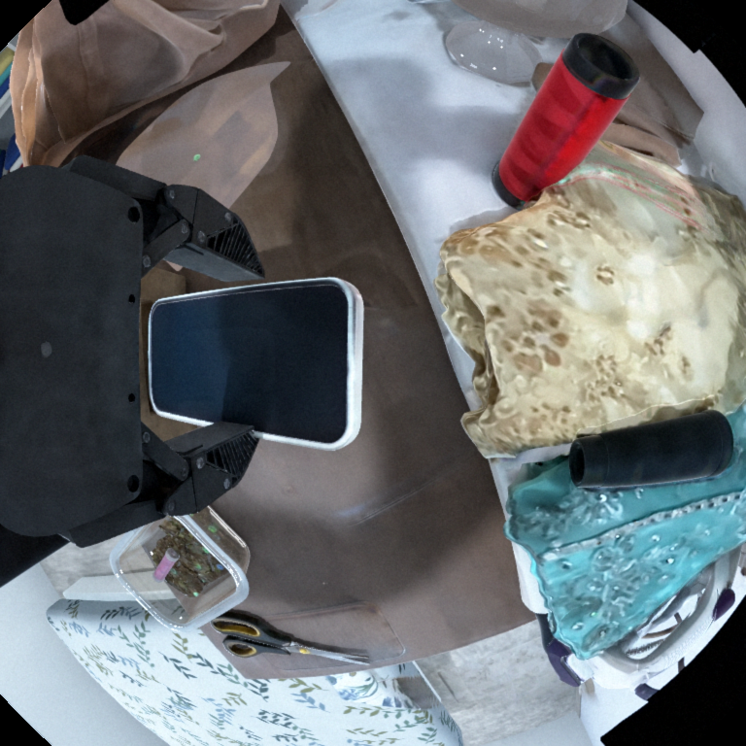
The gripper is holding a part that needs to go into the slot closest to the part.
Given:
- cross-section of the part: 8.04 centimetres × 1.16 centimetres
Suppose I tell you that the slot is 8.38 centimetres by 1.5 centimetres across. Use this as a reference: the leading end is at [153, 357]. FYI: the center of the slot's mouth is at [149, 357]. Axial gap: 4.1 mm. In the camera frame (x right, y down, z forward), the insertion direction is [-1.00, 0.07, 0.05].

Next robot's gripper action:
Tilt the part's tail end 4.8° up in the image and 17.8° farther from the camera, pivoting on its leading end. Then guide it straight in.
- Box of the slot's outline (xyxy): [140, 298, 162, 416]
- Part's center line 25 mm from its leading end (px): [172, 358]
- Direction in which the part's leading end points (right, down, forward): [-0.94, -0.05, 0.34]
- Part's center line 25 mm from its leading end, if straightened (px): [180, 353]
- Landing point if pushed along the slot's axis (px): [149, 357]
